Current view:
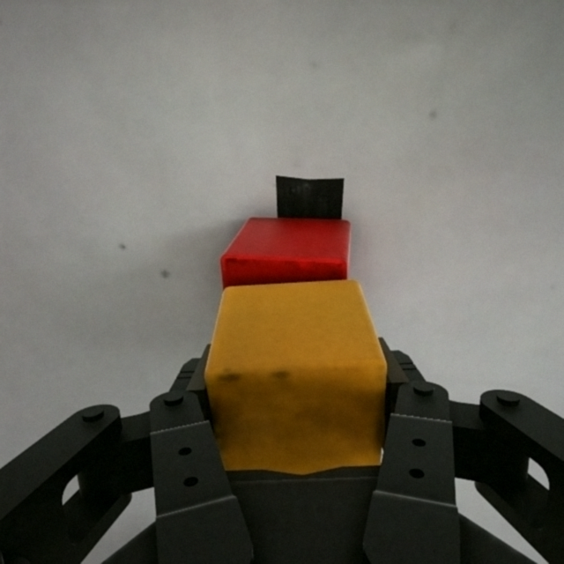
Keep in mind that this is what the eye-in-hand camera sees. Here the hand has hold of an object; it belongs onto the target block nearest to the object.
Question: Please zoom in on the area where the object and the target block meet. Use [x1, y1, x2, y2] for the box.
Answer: [180, 170, 470, 460]
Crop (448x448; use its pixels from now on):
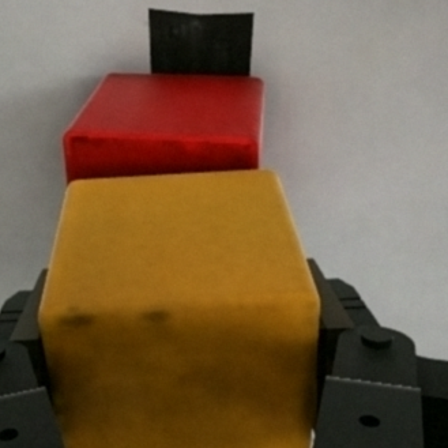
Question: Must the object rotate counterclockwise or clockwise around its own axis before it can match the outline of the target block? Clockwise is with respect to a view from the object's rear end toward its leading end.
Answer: clockwise
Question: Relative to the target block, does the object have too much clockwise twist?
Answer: No.
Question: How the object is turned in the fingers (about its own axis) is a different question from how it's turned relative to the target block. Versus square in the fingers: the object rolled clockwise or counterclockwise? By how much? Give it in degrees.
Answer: 1° counterclockwise
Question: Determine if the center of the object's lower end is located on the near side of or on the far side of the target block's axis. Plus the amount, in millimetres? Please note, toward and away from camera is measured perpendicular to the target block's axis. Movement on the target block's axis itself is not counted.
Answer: 3.3 mm to the far side
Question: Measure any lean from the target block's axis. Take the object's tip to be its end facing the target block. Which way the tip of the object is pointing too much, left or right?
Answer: It points too much to the left.
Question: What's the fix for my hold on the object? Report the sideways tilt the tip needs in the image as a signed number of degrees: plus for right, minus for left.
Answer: 10°
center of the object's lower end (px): (176, 257)
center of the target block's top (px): (159, 226)
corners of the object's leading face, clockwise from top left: (67, 177), (275, 165), (272, 327), (90, 336)
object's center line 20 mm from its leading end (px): (179, 311)
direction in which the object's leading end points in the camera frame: [-0.01, -0.47, 0.88]
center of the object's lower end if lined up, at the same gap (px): (155, 239)
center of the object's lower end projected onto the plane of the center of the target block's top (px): (179, 244)
